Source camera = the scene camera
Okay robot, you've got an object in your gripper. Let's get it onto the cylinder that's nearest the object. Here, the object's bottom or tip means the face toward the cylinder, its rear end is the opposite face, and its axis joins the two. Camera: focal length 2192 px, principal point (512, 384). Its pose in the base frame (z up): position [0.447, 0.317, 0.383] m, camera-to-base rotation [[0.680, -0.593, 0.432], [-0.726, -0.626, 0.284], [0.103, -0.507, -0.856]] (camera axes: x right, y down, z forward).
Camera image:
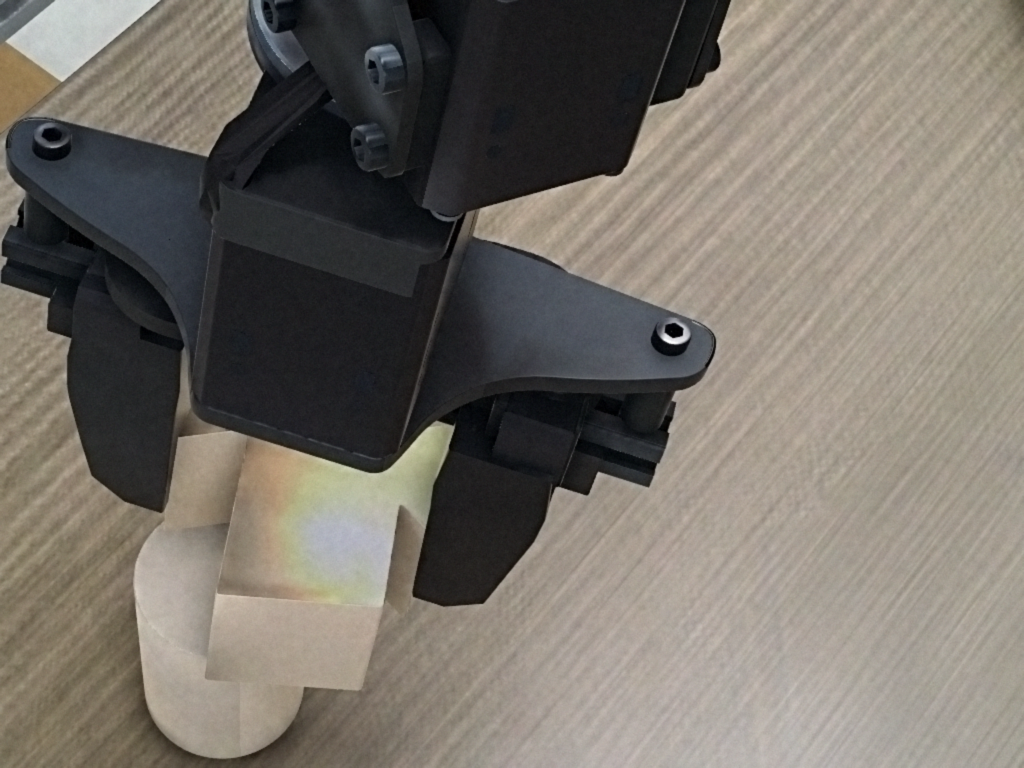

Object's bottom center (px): (303, 524)
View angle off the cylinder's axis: 25°

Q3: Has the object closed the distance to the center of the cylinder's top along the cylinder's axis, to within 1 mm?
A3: No
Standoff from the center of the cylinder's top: 8.3 mm
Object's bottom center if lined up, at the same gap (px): (221, 555)
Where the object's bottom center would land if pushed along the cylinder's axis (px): (302, 546)

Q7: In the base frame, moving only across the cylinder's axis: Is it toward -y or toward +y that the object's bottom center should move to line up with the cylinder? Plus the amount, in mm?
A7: +y, 5.4 mm

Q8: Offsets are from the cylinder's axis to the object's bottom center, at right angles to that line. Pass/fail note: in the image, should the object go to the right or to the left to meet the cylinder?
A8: To the left

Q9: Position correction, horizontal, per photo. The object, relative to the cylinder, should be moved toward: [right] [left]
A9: Left

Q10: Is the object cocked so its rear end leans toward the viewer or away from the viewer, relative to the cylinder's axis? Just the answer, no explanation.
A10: Away

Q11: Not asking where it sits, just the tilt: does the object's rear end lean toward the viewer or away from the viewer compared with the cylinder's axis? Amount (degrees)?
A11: Away, 2°

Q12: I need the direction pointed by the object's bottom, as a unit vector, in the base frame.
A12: [-0.08, 0.02, -1.00]

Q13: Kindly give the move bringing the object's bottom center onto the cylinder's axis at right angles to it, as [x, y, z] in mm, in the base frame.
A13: [-13.7, 5.4, 0.0]

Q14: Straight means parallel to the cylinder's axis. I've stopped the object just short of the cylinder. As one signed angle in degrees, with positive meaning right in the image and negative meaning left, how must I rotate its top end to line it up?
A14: -4°

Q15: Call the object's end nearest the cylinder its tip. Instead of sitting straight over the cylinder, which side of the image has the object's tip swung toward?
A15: Left

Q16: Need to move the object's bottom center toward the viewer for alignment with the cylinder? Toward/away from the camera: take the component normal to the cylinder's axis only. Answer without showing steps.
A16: Yes

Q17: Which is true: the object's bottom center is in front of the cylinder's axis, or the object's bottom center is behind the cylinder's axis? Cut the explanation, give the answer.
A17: Behind

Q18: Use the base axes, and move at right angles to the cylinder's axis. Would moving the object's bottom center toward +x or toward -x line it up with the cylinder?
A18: -x
